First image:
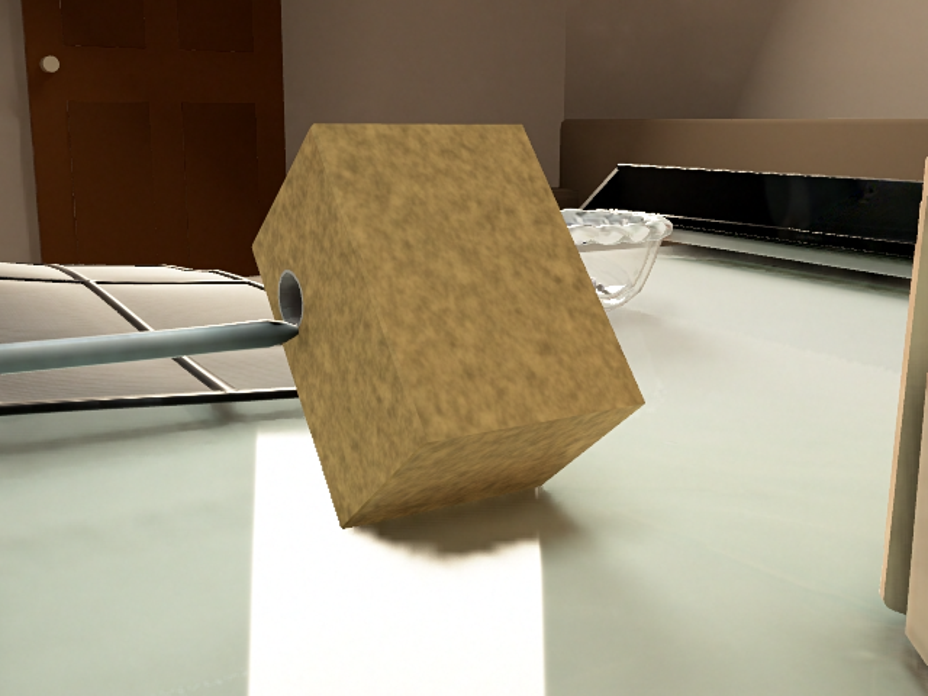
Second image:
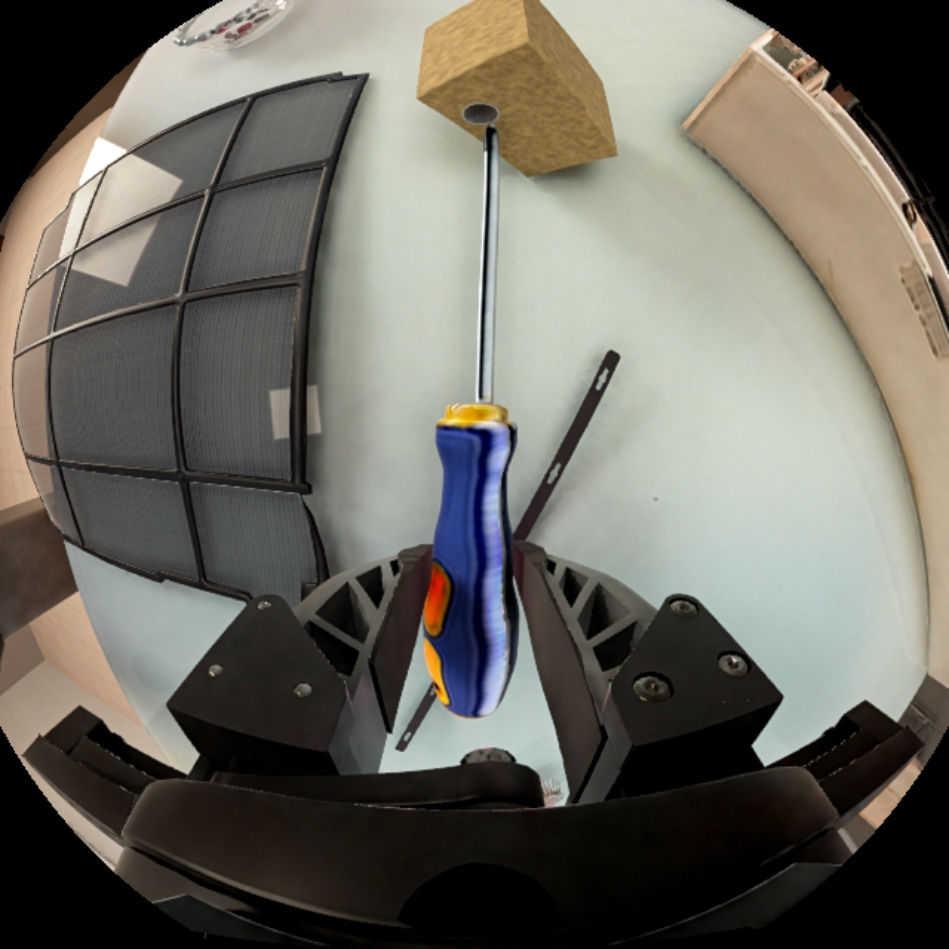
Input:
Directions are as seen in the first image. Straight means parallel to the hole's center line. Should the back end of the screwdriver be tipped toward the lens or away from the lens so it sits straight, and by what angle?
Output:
Toward the lens, 1.6°
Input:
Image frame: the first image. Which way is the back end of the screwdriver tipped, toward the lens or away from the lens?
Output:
Away from the lens
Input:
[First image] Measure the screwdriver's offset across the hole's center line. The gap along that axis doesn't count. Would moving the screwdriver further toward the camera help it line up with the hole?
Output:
No
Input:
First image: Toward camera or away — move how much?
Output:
2.4 mm away from the camera.
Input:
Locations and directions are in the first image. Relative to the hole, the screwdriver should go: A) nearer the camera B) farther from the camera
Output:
B
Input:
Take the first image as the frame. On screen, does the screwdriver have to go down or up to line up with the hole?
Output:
Up
